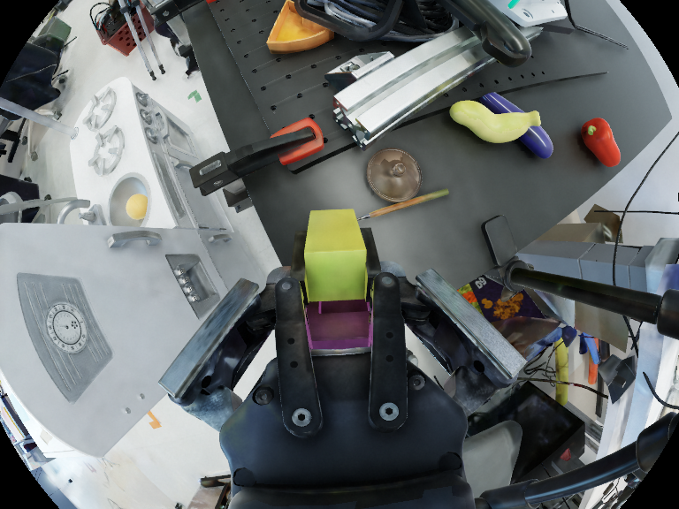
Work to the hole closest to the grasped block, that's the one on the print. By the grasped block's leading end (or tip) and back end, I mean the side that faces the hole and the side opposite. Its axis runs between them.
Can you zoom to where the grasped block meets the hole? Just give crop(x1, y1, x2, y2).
crop(270, 190, 440, 360)
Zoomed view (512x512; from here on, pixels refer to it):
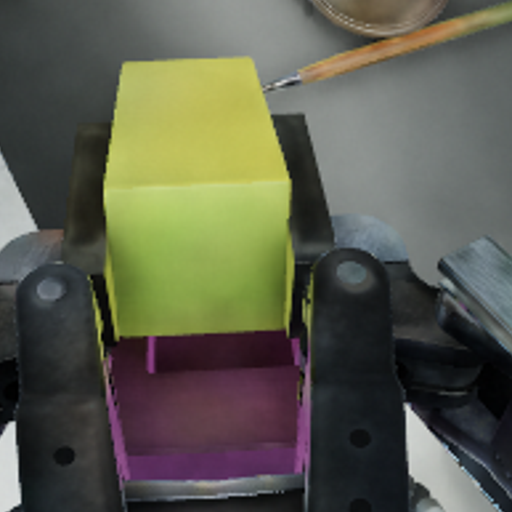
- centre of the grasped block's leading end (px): (196, 243)
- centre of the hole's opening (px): (220, 262)
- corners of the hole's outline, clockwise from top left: (151, 184), (274, 178), (311, 364), (147, 373)
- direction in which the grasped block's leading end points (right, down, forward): [0.02, 0.88, 0.48]
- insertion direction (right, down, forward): [0.02, 0.82, 0.57]
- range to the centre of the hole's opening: 16.5 cm
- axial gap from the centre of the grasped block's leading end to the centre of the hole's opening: 6 mm
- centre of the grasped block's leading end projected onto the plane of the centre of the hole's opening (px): (197, 264)
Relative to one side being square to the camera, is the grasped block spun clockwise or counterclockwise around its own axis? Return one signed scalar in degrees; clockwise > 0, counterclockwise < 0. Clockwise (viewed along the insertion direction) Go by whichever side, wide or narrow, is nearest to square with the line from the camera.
-1
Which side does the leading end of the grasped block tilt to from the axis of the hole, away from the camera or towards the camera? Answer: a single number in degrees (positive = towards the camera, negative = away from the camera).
+6
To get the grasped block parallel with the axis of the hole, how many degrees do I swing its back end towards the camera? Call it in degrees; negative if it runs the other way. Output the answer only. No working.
+6
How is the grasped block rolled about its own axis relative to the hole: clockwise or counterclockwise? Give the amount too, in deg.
0 degrees
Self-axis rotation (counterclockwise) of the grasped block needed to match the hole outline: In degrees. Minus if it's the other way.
0
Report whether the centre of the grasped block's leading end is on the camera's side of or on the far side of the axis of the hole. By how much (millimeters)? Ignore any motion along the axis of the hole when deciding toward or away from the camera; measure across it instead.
0 mm
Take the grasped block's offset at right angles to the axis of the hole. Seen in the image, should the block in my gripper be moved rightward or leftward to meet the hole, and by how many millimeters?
Rightward, 5 mm
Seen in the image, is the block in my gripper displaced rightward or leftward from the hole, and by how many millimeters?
Leftward, 5 mm
